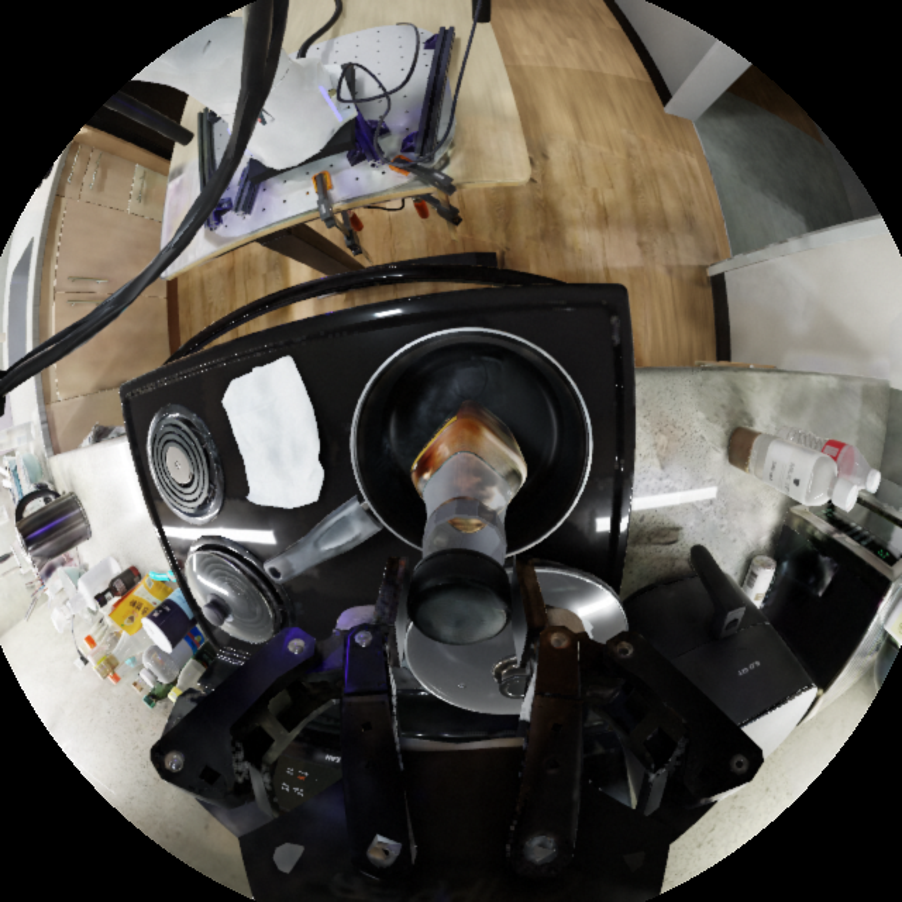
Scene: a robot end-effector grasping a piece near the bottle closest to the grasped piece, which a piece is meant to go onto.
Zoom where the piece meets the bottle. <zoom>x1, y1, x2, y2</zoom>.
<zoom>390, 470, 580, 660</zoom>
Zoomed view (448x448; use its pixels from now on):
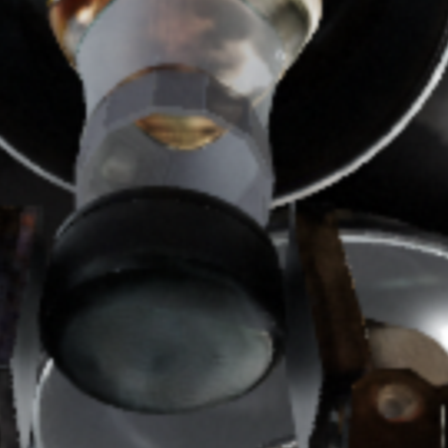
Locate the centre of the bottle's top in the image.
(172, 194)
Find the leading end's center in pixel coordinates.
(166, 268)
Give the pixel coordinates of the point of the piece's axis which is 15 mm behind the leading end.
(164, 329)
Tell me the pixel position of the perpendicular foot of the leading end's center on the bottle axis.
(171, 209)
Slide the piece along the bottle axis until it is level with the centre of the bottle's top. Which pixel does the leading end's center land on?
(168, 252)
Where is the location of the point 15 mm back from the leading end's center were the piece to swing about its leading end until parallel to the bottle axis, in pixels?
(161, 324)
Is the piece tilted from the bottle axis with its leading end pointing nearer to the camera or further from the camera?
Nearer
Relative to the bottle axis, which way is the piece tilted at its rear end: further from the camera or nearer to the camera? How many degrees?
Further, 4 degrees
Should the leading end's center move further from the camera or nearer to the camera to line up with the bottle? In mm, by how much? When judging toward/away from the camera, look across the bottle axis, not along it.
Nearer, 12.5 mm
